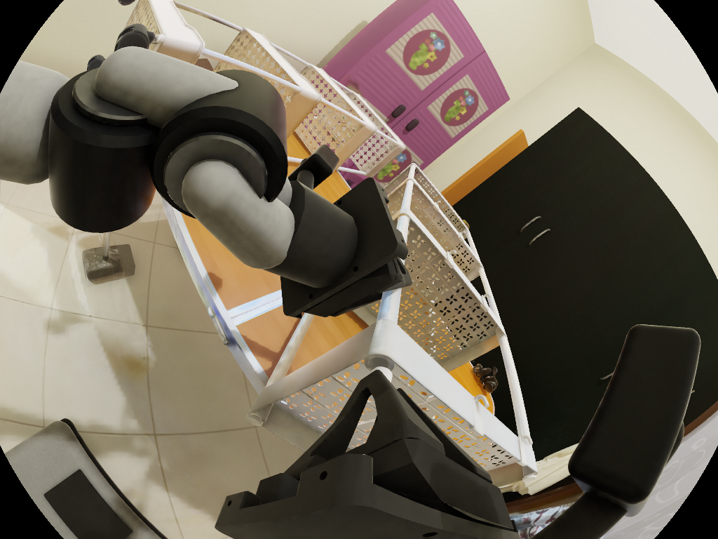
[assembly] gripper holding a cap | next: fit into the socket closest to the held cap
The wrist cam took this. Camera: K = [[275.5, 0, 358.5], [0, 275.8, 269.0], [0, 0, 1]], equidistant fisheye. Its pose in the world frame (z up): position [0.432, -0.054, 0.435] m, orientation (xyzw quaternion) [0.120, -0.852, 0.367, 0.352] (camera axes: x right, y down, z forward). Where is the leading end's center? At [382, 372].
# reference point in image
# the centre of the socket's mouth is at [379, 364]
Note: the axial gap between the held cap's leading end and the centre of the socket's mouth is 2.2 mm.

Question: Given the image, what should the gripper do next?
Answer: Tilt the cap's back end 3 degrees right, pivoting on its leading end. Move the cap 3.0 mm left and 4.4 mm to the near side. Then slide it straight in.
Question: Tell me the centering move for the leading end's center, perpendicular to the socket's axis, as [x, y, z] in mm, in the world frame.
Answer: [4.8, -1.8, 1.3]
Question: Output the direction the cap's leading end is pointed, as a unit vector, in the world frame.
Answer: [-0.39, -0.92, 0.03]
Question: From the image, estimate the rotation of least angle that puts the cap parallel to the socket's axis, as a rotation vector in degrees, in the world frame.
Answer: [2, -1, 2]
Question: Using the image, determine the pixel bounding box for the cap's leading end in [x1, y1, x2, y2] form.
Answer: [372, 365, 392, 379]
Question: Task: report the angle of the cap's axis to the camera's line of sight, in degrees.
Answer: 52 degrees
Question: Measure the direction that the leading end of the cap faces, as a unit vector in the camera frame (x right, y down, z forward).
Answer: [0.26, -0.48, 0.84]
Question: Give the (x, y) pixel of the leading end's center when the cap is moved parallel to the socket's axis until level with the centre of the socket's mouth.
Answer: [382, 370]
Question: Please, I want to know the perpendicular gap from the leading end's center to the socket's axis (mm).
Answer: 5.3 mm
